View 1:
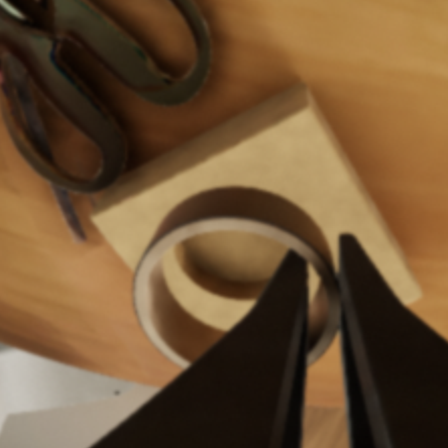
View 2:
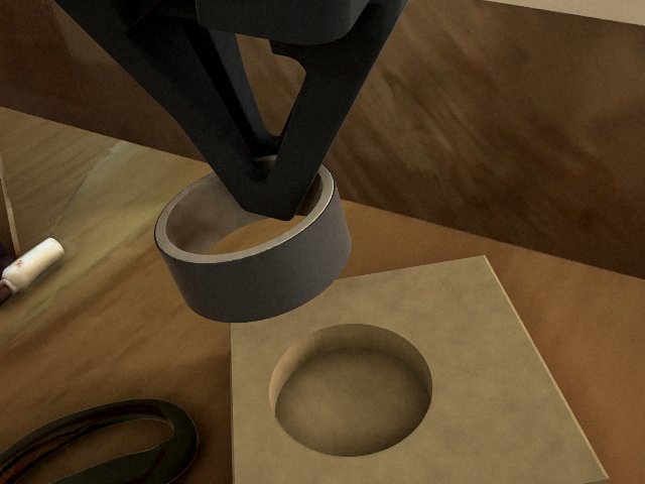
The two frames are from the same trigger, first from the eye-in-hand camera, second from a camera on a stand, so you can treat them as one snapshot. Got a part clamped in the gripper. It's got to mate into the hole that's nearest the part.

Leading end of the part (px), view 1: [240, 270]
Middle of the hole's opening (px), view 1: [240, 249]
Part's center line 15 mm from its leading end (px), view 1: [236, 303]
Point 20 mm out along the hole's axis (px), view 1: [238, 288]
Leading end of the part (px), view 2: [265, 260]
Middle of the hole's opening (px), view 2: [350, 383]
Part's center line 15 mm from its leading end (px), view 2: [247, 212]
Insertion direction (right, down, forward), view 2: [0.09, 0.78, 0.62]
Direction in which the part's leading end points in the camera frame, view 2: [0.24, 0.78, 0.58]
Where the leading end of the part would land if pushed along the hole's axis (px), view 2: [285, 359]
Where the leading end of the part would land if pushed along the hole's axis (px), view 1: [246, 195]
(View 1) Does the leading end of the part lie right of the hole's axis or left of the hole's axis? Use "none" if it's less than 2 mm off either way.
none
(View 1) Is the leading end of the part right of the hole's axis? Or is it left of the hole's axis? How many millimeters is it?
Right, 0.4 mm
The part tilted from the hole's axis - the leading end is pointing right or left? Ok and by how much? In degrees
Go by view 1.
Right, 2°
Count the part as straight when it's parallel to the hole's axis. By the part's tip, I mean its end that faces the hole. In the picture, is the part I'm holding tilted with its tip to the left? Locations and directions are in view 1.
No
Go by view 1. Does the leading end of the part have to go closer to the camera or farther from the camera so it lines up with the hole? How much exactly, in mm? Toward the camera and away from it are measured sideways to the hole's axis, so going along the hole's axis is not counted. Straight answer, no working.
Farther, 21.1 mm
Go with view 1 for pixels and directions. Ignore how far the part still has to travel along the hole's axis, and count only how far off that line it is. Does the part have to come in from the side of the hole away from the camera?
No
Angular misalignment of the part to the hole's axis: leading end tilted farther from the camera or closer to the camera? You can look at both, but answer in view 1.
Farther
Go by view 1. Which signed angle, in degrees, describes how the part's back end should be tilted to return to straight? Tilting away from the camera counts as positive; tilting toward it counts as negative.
+8°
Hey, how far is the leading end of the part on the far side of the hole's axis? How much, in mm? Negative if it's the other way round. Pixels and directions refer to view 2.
12.3
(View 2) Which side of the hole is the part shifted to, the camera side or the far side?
The far side, 12.3 mm.
